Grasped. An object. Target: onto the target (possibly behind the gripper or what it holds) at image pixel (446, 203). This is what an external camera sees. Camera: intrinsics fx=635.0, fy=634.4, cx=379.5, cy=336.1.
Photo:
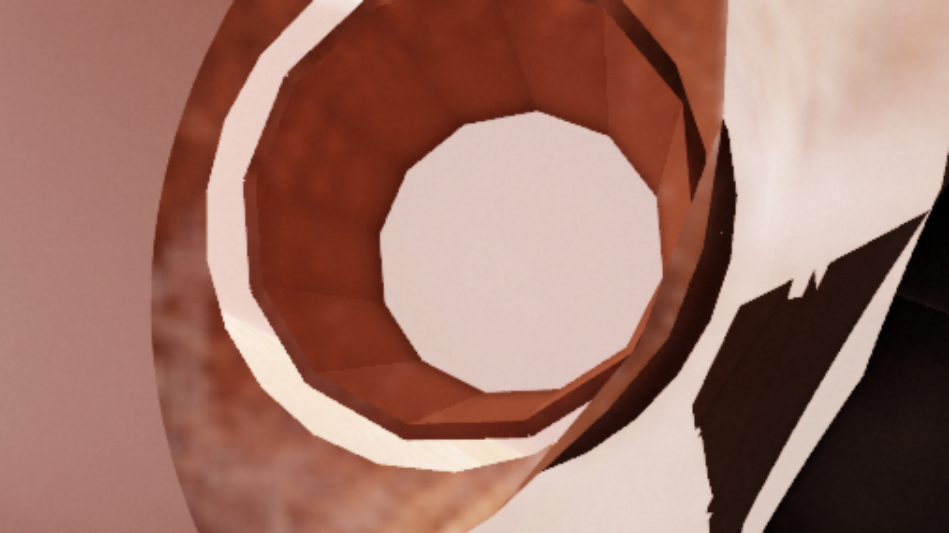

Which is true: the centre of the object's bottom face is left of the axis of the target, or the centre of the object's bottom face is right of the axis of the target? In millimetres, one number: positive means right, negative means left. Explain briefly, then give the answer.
Leading end at (419, 214), target at (446, 203)
Gap along the axis ≈ 2.0 mm
Pushed straight on, it lands at (427, 218)
Its miss has a component of 19.9 px left
Scale that way ≈ 11.69 px/mm
Offset = 19.9 / 11.69 = 1.7 mm
Answer: -1.7

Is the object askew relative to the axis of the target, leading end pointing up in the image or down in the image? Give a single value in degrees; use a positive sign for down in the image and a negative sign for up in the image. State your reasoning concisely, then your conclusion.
Leading end at (419, 214)
20 mm back along its center line: (294, 159)
If it were straight, that would be at (304, 146)
The difference has a component of 12.2 px down in the image
At about 19.55 px/mm, that's 12.2 / 19.55 = 0.6 mm
Its rear end leans asin(0.6 / 20) = 2° that way, so its leading end points up in the image
Answer: -2

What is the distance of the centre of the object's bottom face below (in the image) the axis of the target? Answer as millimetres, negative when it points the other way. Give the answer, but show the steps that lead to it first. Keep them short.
Leading end at (419, 214), target at (446, 203)
Gap along the axis ≈ 2.0 mm
Pushed straight on, it lands at (427, 218)
Its miss has a component of 13.7 px down in the image
Scale that way ≈ 12.06 px/mm
Offset = 13.7 / 12.06 = 1.1 mm
Answer: 1.1

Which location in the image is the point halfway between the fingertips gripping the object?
(191, 363)

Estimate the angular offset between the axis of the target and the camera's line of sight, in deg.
19°

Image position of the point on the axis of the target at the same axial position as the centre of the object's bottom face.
(440, 199)
